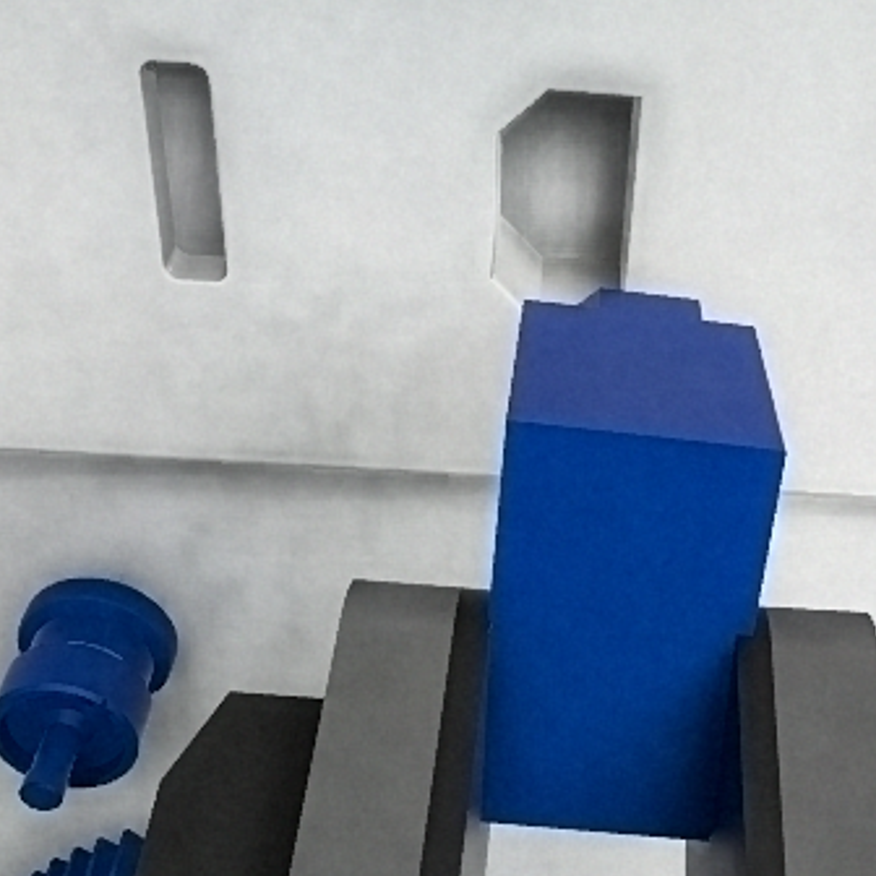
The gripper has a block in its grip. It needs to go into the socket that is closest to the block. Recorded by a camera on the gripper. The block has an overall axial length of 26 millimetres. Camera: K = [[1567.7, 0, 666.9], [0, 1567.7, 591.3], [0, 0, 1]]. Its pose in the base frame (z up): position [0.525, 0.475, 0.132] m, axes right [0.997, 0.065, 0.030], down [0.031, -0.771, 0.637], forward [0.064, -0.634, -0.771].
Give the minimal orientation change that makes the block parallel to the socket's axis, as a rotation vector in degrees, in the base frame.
[11, 0, 0]

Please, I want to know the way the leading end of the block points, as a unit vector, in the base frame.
[0.01, -0.19, -0.98]

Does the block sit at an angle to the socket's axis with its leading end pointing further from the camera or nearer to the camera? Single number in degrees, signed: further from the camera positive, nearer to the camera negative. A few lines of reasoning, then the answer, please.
Leading end at [615, 424]
20 mm back along its center line: [617, 582]
If it were straight, that would be at [617, 644]
The difference has a component of 57.6 px nearer to the camera
At about 15.39 px/mm, that's 57.6 / 15.39 = 3.7 mm
Its back end leans asin(3.7 / 20) = 11° that way, so its leading end points further from the camera
So: 11

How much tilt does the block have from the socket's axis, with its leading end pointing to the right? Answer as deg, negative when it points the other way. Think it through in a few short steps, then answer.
Leading end at [615, 424]
20 mm back along its center line: [617, 582]
If it were straight, that would be at [617, 644]
The difference has a component of 1.7 px to the left
At about 20.19 px/mm, that's 1.7 / 20.19 = 0.1 mm
Its back end leans asin(0.1 / 20) = 0° that way
So: 0

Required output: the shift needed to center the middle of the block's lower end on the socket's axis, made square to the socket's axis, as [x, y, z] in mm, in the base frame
[-3.7, -0.1, 0.0]

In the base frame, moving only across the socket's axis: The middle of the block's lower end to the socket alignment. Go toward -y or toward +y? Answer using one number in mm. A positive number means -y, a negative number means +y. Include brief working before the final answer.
Move to the right ≈ -3.7 mm, along [1.00, 0.01, 0.00]
Move further from the camera ≈ 0.1 mm, along [0.01, -1.00, 0.00]
y: -3.7 × 0.01 + 0.1 × -1.0 = -0.1 mm
So: 0.1

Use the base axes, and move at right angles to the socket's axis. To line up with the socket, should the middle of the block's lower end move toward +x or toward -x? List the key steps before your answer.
Move to the right ≈ -3.7 mm, along [1.00, 0.01, 0.00]
Move further from the camera ≈ 0.1 mm, along [0.01, -1.00, 0.00]
x: -3.7 × 1.0 + 0.1 × 0.01 = -3.7 mm
So: -x
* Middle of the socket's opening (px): [563, 216]
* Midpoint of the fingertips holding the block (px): [594, 819]
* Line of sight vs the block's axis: 23°
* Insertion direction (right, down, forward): [-0.03, -0.64, 0.77]
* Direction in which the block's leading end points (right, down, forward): [-0.03, -0.48, 0.88]

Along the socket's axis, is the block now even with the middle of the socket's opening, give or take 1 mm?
No
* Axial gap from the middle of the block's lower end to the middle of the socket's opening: 27.5 mm
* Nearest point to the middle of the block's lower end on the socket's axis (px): [553, 423]
